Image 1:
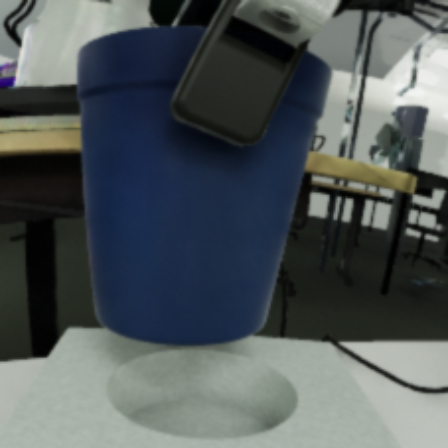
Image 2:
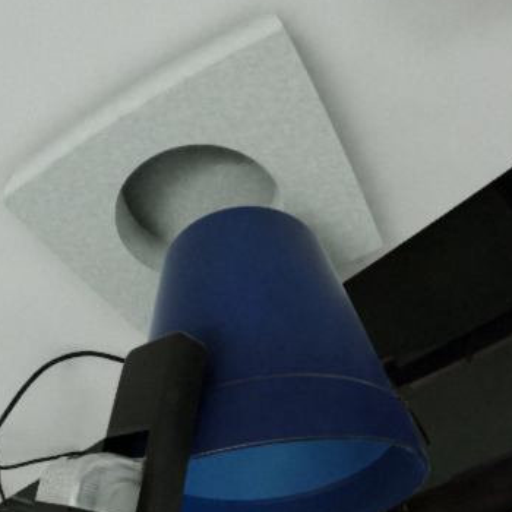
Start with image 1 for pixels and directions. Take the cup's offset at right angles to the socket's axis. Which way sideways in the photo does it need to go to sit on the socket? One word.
right
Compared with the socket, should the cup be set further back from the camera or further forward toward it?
Further forward
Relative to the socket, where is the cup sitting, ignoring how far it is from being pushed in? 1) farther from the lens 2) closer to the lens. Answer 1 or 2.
1
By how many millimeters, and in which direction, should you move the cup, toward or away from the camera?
15.2 mm toward the camera
